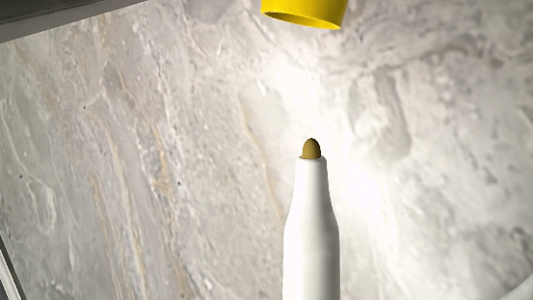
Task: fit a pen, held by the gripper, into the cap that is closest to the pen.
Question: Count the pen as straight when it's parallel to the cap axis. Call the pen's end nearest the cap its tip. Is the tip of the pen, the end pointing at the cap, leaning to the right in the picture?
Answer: No
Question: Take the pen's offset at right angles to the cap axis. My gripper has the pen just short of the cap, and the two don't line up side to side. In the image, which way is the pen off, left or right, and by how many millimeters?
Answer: Right, 4.4 mm
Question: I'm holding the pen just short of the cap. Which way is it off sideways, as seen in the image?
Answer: Right.
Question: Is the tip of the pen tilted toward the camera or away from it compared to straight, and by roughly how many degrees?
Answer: Toward the camera, 5.8°
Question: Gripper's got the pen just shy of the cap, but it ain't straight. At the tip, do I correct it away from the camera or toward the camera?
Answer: Away
